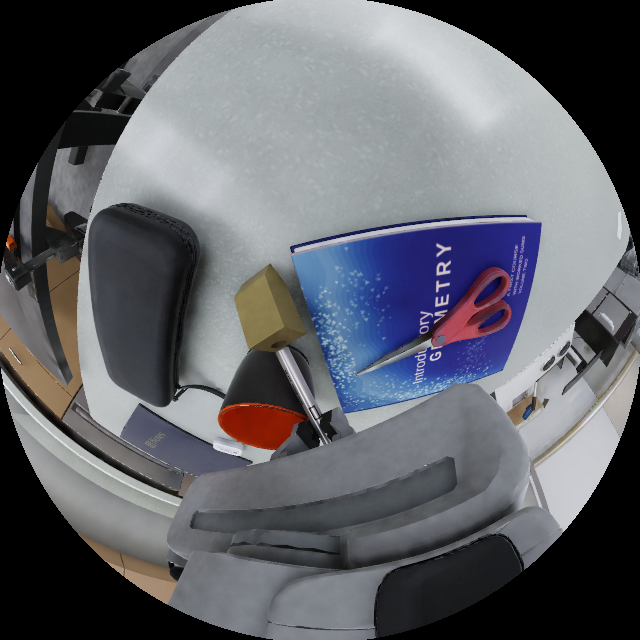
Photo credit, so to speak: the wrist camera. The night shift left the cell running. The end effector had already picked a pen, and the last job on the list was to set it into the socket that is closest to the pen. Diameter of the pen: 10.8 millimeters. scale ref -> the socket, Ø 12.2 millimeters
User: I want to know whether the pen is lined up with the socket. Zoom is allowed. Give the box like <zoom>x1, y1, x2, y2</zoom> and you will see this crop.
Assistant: <zoom>230, 300, 330, 400</zoom>
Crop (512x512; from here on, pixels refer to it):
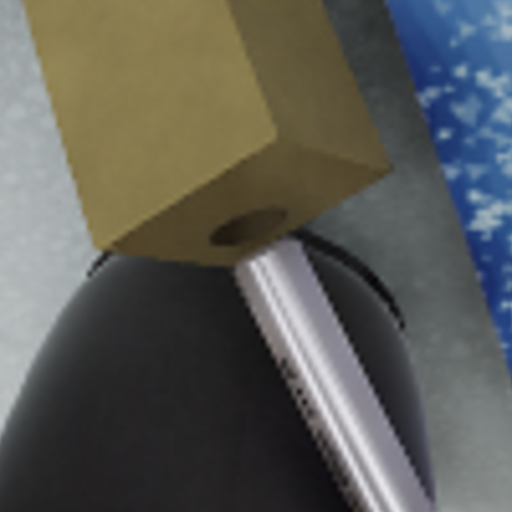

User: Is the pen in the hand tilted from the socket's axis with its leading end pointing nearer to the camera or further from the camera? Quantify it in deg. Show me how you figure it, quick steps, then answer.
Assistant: If it were straight, the pen would be seen about 72° from end-on
It's seen about 82° from end-on
Its back end leans 82 - 72 = 10° further from the camera, so its leading end points nearer to the camera
So: 10° nearer

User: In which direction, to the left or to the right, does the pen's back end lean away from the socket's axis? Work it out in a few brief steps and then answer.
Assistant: Leading end at (263,251)
30 mm back along its center line: (353,432)
If it were straight, that would be at (337,437)
The difference has a component of 16.7 px to the right
At about 6.88 px/mm, that's 16.7 / 6.88 = 2.4 mm
Its back end leans asin(2.4 / 30) = 5° that way, so its leading end points to the left
So: Right
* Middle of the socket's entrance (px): (248,227)
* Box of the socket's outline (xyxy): [209, 207, 288, 246]
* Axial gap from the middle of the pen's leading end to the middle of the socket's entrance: 2.8 mm
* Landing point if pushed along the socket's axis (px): (257,235)
